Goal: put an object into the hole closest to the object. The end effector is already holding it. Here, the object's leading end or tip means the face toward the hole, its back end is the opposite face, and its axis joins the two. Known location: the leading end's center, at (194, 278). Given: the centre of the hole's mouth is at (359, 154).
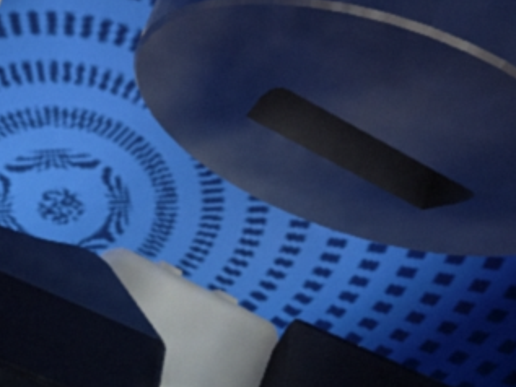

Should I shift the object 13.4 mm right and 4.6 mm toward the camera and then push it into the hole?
No. Roll the object 7 degrees counterclockwise, as seen from its back end. Then make that move, and guide it straight in.

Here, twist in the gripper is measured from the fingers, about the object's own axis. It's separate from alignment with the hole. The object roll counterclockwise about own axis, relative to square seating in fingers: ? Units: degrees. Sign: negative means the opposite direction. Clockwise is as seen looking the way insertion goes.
-11

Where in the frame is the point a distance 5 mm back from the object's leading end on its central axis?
(179, 317)

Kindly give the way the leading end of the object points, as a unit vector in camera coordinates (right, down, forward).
[0.34, -0.90, 0.27]

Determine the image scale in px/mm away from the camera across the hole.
3.6

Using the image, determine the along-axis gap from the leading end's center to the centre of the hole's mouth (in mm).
19.9

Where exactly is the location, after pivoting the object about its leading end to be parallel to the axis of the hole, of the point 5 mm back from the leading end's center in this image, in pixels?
(179, 317)

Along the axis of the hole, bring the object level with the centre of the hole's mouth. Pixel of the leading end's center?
(249, 131)
